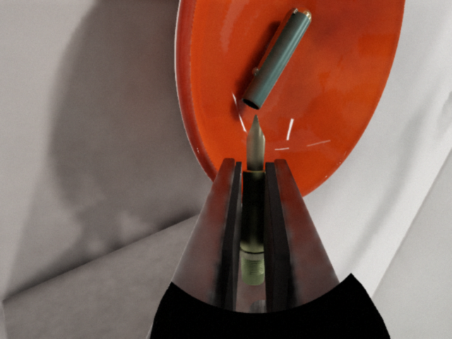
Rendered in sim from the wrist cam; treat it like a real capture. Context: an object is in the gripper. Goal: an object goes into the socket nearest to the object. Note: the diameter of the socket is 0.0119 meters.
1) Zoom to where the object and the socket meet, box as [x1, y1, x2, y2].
[130, 109, 360, 339]
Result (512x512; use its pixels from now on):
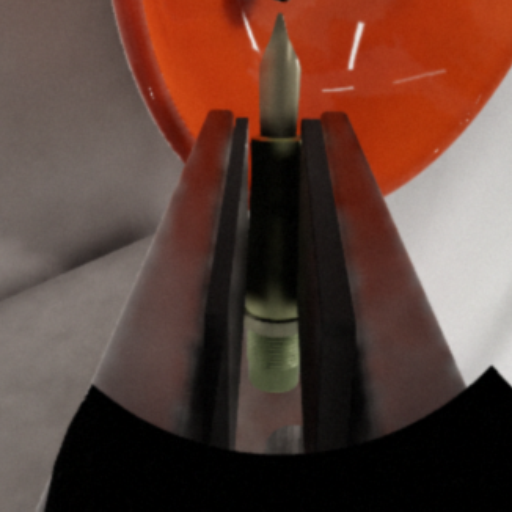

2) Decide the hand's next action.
Swing the object's back end 3° right and 20° toward the camera, pivoting on its leading end. Move the object 5 mm right and 3 mm away from the camera. Then slide it straight in.
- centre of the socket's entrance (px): (296, 452)
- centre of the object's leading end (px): (273, 380)
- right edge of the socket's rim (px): (329, 456)
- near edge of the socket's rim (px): (295, 481)
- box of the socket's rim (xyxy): [264, 424, 329, 482]
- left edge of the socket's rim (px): (264, 447)
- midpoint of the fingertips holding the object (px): (274, 195)
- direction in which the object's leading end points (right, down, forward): [-0.01, 0.99, 0.14]
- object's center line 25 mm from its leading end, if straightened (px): (280, 262)
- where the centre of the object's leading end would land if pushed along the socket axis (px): (268, 462)
